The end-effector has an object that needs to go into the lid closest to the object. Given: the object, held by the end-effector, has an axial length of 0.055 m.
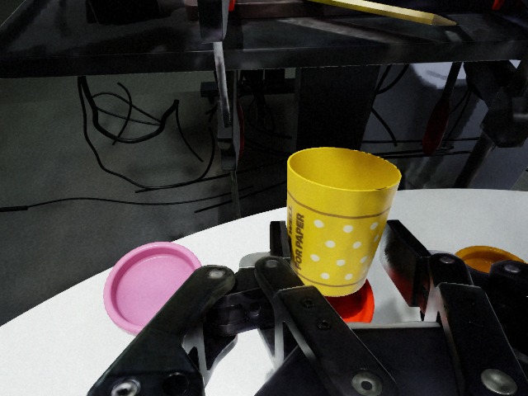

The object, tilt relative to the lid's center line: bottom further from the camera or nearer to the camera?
nearer

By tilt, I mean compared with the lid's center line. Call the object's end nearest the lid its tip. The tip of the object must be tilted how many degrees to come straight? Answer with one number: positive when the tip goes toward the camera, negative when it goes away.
-22°

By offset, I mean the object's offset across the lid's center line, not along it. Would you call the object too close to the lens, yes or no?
No

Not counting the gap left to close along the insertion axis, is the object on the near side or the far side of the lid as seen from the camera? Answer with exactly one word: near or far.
far

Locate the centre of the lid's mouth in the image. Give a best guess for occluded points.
[322, 294]

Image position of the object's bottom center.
[325, 271]

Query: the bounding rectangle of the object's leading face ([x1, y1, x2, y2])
[287, 249, 364, 298]

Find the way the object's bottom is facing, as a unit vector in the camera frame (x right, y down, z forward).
[-0.05, 0.89, 0.46]

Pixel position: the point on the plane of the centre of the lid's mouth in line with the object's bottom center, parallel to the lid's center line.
[323, 281]

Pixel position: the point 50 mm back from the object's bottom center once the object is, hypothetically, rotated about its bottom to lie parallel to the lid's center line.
[341, 206]
